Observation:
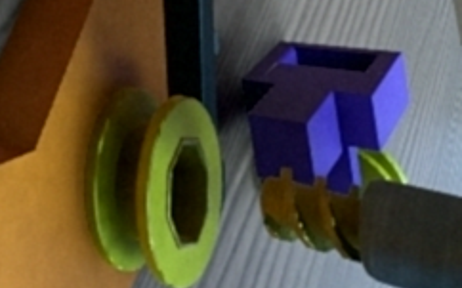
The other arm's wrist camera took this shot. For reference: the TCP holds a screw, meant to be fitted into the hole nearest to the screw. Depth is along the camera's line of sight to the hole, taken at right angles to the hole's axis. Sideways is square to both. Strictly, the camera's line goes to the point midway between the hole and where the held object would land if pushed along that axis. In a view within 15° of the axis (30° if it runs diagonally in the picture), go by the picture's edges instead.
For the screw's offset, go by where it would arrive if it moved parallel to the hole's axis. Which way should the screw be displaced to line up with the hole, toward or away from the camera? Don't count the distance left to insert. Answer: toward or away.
toward
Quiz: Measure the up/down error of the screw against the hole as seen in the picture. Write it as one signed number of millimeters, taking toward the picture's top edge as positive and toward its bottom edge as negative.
+2.1 mm
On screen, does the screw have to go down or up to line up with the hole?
Down
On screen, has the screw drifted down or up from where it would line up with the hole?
Up
